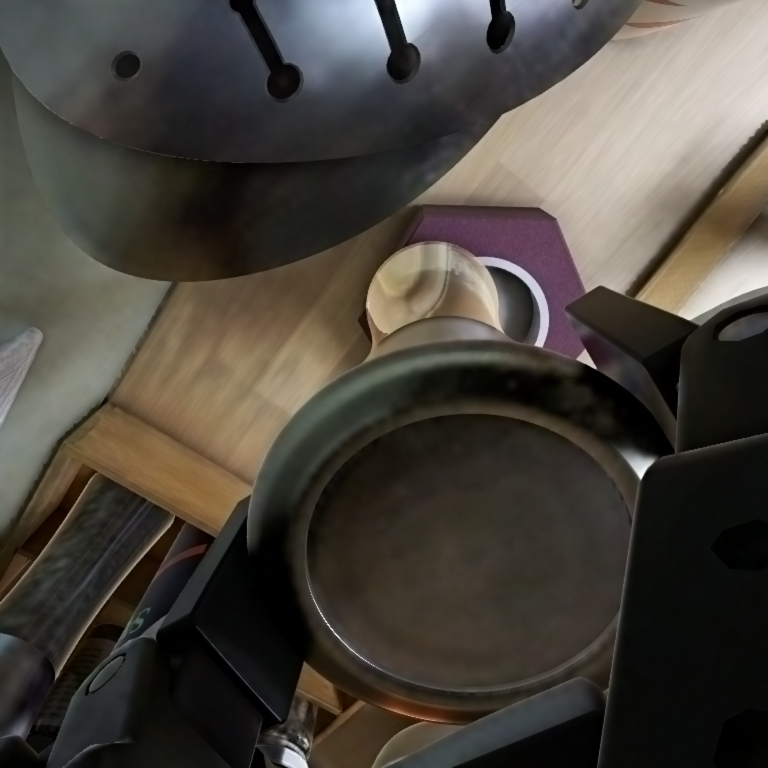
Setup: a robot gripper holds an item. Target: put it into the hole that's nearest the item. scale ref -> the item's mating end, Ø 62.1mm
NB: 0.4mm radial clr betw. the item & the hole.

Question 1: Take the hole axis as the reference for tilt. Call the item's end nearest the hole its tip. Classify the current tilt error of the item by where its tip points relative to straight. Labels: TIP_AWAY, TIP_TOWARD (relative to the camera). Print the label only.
TIP_AWAY
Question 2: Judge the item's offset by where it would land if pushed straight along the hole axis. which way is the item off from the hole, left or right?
left
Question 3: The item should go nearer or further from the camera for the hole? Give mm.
Further, 21 mm.
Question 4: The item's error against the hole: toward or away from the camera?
Toward
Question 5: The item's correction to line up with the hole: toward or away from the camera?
Away
